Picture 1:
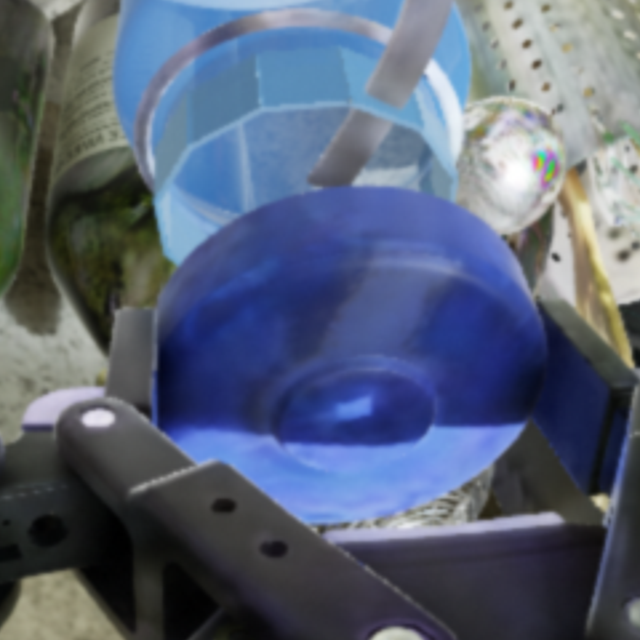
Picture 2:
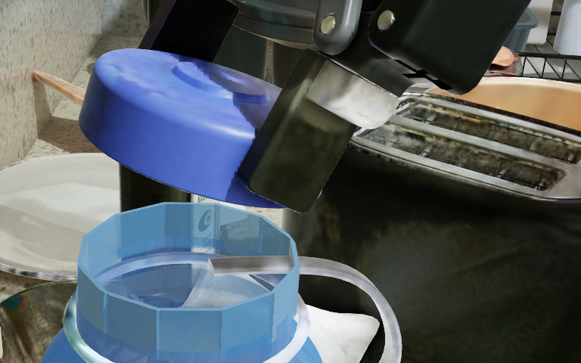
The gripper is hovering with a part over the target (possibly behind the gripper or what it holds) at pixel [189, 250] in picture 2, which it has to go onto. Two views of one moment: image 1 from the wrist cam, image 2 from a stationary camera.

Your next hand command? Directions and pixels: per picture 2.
Swing the part's back end 13° left and 6° toward the camera, pivoting on its leading end. Move the part 3.2 mm left and 2.7 mm away from the camera. Then slide it straight on.
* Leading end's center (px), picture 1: (343, 336)
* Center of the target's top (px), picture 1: (307, 217)
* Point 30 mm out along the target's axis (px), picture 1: (321, 332)
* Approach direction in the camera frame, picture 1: [-0.03, -0.74, 0.68]
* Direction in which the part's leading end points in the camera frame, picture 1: [-0.04, -0.54, 0.84]
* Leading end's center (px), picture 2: (202, 155)
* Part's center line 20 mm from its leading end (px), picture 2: (220, 89)
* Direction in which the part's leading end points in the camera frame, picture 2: [-0.28, 0.92, 0.29]
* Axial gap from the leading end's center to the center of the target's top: 32.5 mm
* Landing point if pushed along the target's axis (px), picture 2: (200, 255)
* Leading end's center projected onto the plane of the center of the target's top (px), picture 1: (325, 211)
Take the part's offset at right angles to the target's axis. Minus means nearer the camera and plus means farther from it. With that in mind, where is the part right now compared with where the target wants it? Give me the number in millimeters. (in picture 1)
-1.0 mm
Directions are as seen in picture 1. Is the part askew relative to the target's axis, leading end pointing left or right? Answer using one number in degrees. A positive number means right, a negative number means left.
-3
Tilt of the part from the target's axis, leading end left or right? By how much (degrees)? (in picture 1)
Left, 3°
